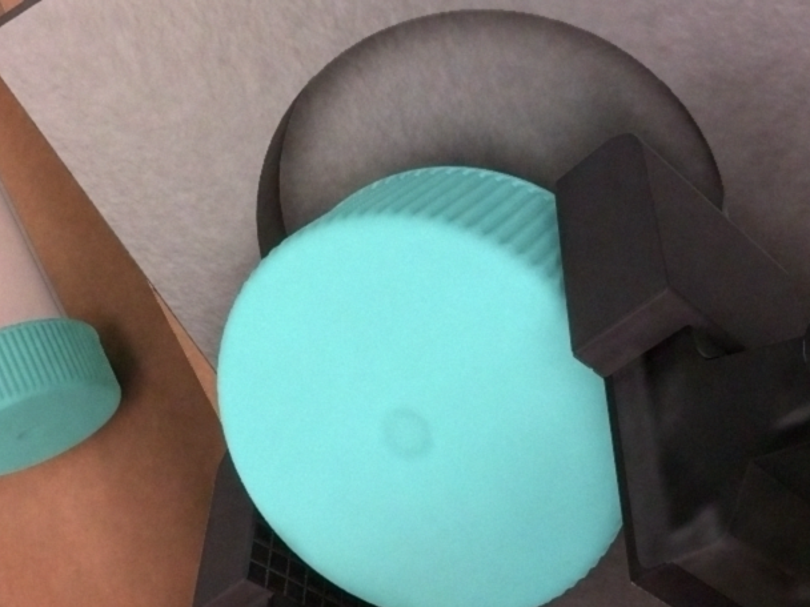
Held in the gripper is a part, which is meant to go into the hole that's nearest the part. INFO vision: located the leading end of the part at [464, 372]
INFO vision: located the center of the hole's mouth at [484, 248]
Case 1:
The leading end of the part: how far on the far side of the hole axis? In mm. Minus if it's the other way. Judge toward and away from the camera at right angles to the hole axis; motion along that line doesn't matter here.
8.2
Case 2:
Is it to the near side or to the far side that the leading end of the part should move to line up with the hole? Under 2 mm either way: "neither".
near side
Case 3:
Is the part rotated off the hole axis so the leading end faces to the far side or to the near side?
far side
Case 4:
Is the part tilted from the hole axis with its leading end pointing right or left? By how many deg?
15 degrees right
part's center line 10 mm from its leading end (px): [419, 420]
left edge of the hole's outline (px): [256, 194]
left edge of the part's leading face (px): [283, 305]
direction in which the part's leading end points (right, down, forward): [0.40, -0.37, 0.84]
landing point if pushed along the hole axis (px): [474, 330]
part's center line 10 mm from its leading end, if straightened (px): [448, 443]
